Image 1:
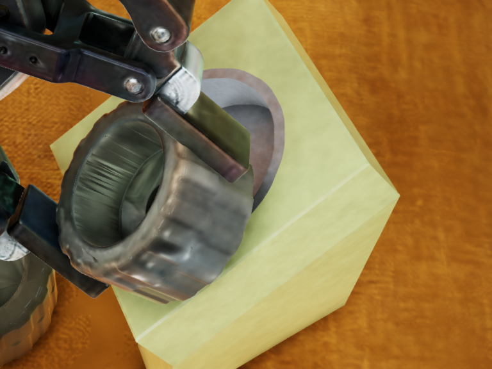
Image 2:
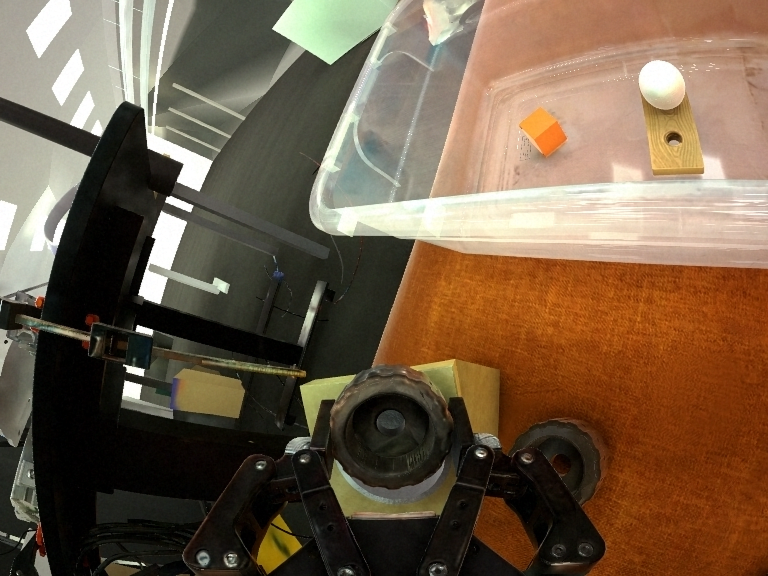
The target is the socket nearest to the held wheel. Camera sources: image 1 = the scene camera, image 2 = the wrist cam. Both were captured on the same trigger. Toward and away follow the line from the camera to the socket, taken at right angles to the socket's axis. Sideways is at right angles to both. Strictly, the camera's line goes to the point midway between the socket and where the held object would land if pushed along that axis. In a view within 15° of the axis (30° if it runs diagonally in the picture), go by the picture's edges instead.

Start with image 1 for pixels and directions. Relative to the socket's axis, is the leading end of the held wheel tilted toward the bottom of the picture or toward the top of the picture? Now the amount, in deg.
up, 11°
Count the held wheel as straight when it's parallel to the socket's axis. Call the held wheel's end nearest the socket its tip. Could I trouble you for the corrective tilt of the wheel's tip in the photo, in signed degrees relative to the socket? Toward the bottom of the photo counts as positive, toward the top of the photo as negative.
+11°
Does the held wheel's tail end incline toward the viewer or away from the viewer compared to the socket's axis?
away
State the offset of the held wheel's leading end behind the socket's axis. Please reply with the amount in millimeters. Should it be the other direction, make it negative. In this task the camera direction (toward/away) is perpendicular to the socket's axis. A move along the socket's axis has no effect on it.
-22.4
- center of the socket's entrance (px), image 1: [191, 160]
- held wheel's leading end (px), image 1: [186, 214]
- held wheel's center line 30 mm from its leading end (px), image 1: [117, 183]
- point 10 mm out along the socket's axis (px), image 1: [175, 147]
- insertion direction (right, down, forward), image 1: [0.50, 0.45, 0.74]
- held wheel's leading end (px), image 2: [391, 416]
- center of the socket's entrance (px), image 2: [390, 453]
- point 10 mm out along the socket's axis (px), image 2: [385, 460]
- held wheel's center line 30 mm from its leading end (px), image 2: [390, 436]
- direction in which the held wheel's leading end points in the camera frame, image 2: [0.04, 0.06, 1.00]
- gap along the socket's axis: 8.7 mm
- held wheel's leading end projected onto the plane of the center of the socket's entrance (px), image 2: [394, 412]
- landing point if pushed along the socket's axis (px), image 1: [200, 226]
